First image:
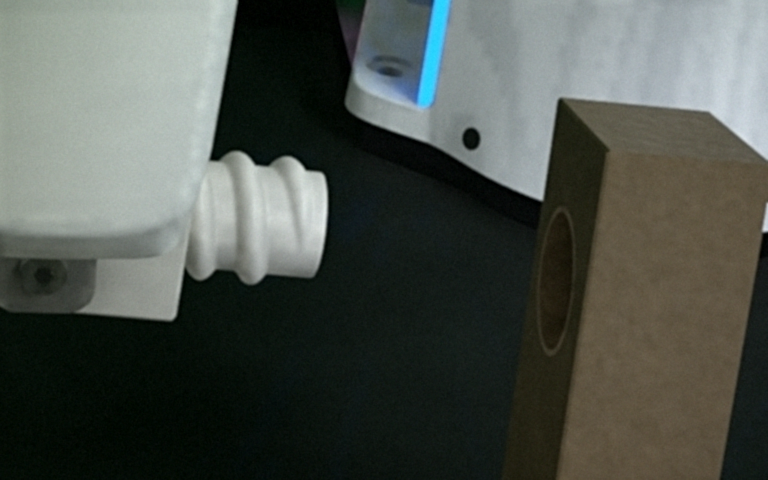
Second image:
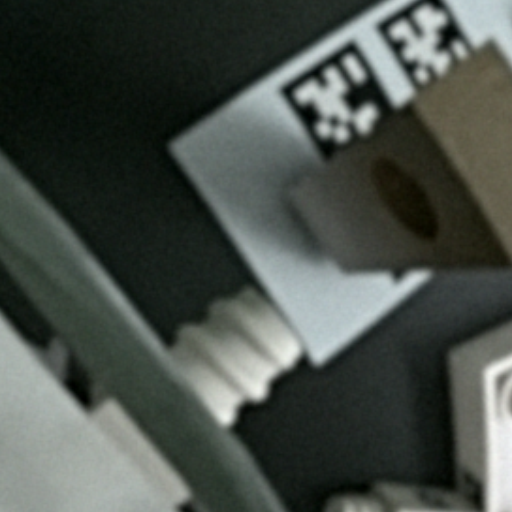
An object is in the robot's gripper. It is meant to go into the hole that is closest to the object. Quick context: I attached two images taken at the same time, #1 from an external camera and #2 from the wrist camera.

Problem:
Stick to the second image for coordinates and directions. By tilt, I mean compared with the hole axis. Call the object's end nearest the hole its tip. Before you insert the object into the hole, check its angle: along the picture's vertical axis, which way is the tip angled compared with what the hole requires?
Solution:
Up
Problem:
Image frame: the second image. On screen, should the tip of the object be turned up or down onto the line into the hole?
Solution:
down
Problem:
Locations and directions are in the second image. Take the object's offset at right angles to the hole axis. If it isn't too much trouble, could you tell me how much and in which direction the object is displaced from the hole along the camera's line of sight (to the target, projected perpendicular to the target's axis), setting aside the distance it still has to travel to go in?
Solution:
7.2 mm toward the camera
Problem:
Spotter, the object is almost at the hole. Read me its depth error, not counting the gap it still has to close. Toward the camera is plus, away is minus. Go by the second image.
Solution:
+7.2 mm
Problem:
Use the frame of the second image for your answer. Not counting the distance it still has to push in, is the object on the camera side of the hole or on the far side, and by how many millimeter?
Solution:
On the camera side, 7.2 mm.
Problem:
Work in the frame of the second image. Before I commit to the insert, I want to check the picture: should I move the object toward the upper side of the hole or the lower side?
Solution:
Move it toward the upper side in the picture.
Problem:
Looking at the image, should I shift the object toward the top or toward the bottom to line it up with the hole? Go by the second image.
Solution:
Shift it toward the top of the image.
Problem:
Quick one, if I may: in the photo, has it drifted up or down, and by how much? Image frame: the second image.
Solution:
Down, 3.6 mm
